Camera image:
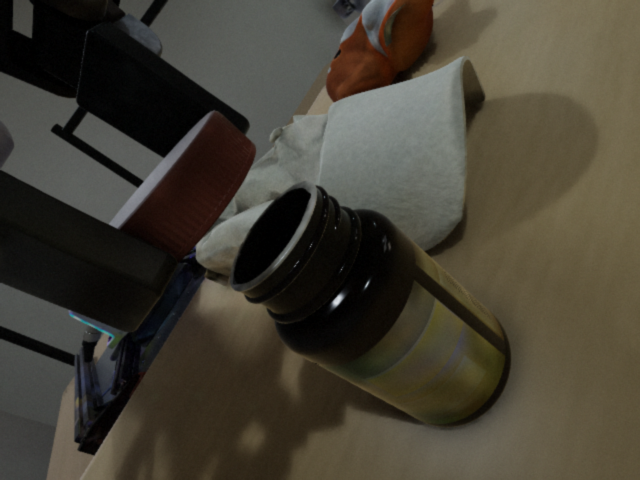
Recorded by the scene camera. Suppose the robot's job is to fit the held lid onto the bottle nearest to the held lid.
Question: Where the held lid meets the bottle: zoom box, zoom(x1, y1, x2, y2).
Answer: zoom(0, 30, 390, 420)
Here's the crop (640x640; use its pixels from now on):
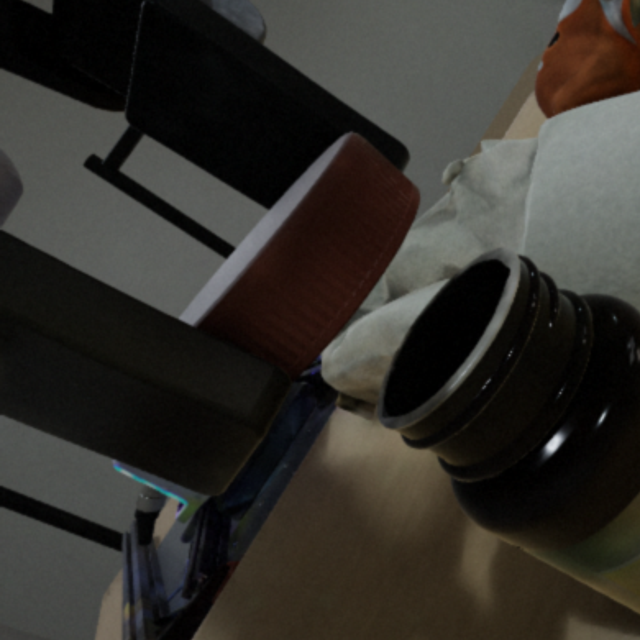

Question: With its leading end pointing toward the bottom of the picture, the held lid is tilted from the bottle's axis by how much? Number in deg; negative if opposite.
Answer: 3.1

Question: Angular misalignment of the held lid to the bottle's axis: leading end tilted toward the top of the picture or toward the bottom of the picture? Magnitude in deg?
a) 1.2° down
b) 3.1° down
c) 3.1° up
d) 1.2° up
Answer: b

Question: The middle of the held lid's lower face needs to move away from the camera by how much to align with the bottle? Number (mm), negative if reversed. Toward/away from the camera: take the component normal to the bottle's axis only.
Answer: 5.8

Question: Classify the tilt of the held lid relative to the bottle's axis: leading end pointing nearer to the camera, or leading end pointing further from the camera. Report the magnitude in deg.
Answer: 2.9° further

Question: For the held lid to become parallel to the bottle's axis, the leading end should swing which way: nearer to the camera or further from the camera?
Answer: nearer

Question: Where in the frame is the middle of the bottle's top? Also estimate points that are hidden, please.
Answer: (442, 332)

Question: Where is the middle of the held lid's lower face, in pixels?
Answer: (318, 299)

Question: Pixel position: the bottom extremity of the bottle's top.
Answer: (378, 422)

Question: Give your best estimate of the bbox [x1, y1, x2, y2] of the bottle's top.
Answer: [375, 246, 515, 427]

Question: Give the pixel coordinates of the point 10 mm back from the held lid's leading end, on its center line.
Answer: (253, 251)

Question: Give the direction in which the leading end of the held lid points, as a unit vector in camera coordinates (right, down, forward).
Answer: [0.66, 0.58, 0.48]

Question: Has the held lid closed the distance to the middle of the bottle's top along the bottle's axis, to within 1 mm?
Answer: no

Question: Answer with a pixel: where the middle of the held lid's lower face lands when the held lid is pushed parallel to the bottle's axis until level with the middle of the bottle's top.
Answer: (428, 373)

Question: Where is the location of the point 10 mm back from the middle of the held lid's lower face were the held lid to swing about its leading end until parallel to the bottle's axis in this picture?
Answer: (251, 254)
